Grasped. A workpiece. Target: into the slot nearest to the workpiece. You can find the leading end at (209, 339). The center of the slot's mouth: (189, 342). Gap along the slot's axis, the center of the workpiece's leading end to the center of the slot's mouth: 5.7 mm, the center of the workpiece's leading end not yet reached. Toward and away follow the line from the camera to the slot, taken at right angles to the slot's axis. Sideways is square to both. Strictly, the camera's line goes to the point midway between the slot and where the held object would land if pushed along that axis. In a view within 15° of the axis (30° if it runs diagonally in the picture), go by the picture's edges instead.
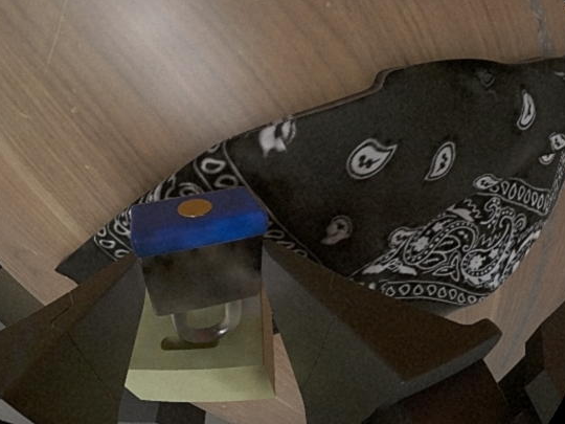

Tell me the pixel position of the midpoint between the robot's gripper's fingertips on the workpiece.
(205, 253)
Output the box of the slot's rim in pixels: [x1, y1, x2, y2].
[160, 333, 220, 350]
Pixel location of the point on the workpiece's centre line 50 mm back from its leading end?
(200, 258)
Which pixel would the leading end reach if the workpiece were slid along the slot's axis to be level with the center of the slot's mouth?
(212, 345)
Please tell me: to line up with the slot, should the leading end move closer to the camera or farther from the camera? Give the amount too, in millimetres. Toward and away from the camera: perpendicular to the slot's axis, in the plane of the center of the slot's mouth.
Farther, 8.9 mm
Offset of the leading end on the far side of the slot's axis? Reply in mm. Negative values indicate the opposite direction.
-8.9
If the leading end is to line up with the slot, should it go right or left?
Left
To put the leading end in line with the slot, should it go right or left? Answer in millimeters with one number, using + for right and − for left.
-9.0
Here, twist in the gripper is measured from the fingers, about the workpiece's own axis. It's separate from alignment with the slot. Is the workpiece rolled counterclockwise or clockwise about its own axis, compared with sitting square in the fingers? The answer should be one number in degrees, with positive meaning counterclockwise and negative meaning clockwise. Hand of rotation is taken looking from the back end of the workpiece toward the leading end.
10.5
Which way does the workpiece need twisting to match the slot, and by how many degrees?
Clockwise, 18.3°
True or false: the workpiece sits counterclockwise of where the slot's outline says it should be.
True.
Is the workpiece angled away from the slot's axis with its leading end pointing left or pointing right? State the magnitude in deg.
Left, 12.2°
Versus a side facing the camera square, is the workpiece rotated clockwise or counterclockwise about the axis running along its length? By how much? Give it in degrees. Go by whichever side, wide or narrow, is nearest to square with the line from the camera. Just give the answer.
Counterclockwise, 7.6°
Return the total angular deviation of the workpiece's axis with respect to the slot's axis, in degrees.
13.4°
